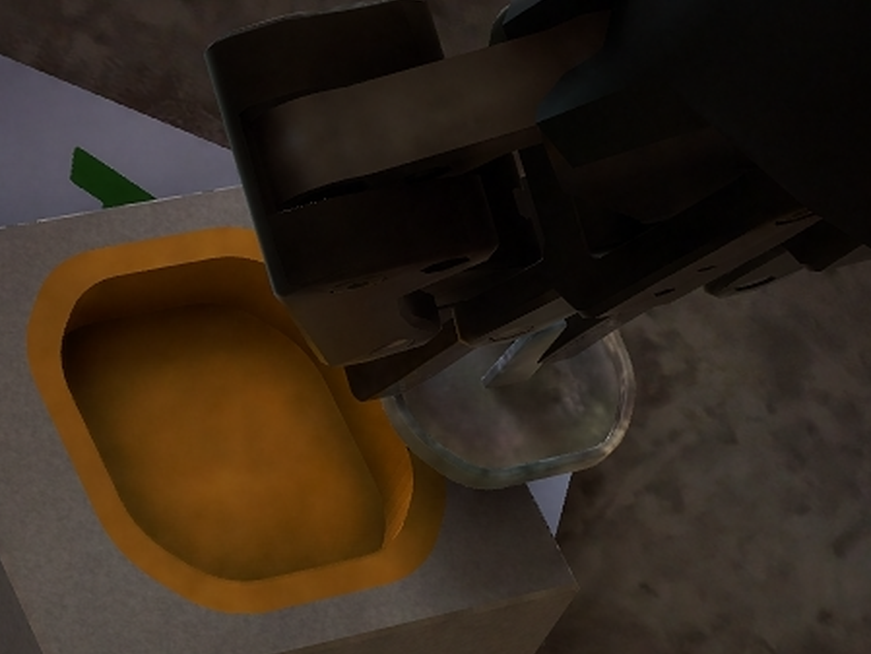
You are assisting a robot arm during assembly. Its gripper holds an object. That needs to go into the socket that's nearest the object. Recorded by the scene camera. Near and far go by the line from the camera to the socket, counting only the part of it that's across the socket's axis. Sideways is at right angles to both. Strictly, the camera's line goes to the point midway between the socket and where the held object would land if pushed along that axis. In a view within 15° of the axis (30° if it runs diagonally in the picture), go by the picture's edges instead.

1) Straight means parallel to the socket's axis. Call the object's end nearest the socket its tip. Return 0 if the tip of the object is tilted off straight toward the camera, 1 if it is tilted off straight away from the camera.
1
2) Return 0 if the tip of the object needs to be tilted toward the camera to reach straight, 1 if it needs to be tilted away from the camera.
0
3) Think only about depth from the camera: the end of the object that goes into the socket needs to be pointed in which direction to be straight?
Toward the camera
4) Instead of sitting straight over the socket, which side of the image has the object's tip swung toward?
Left
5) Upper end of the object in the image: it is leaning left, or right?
right
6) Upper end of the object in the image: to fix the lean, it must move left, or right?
left
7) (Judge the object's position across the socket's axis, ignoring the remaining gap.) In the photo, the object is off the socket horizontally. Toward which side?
The right side
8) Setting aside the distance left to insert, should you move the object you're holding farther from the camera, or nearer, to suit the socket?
Nearer
